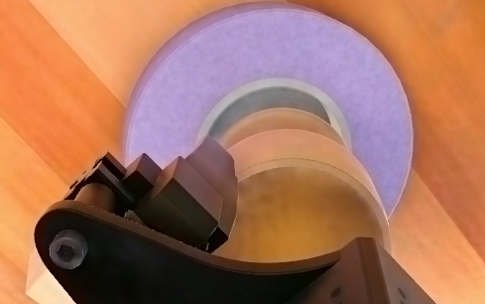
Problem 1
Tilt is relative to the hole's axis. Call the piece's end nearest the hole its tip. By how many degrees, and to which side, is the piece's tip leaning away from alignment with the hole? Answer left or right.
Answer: 12 degrees, right
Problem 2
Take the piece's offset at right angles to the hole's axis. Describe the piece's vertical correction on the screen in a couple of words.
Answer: Move it up
